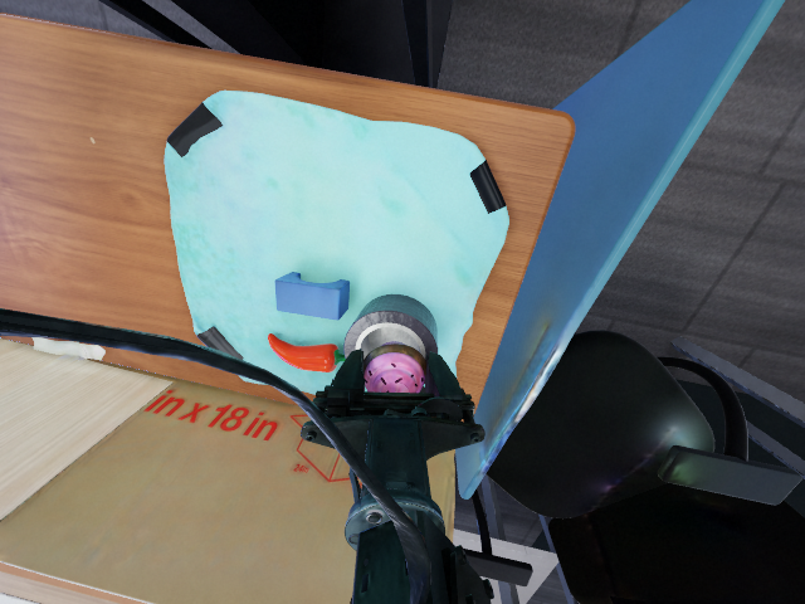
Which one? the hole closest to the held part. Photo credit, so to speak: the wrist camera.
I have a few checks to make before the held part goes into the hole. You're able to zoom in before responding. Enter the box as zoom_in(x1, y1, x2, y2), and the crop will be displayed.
zoom_in(330, 300, 460, 430)
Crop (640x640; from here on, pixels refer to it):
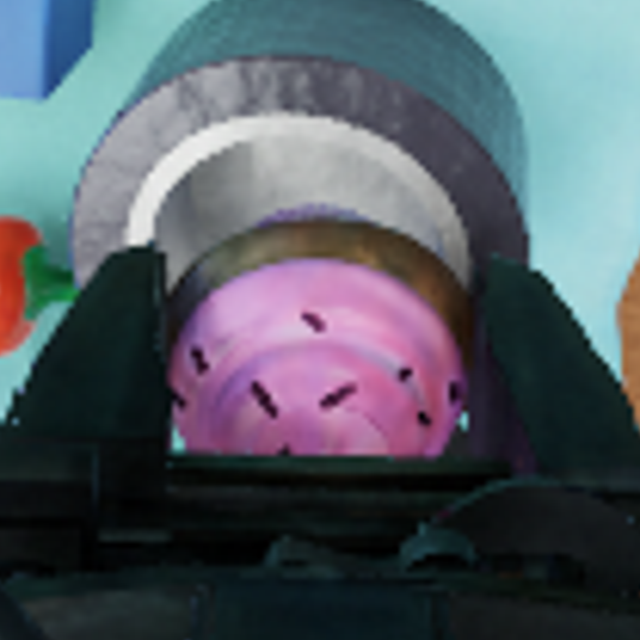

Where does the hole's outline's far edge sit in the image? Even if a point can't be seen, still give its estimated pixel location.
(264, 387)

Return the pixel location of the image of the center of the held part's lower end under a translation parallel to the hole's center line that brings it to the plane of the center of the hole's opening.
(316, 267)

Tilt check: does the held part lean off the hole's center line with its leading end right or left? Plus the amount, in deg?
9° left

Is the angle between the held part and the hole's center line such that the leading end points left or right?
Left

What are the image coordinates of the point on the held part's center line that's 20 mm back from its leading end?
(316, 347)

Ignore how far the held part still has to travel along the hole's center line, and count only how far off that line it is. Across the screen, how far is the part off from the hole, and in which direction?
4 mm to the right

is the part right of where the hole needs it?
yes

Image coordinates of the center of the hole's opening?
(295, 269)

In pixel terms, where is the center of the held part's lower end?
(314, 276)

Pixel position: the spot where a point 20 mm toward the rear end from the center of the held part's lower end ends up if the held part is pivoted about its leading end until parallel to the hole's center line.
(296, 346)

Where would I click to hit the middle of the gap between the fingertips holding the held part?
(317, 315)

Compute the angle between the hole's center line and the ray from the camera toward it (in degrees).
35

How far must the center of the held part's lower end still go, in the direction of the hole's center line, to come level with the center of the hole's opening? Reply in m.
0.003 m

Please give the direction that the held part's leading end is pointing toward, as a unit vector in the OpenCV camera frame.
[-0.04, -0.37, 0.93]
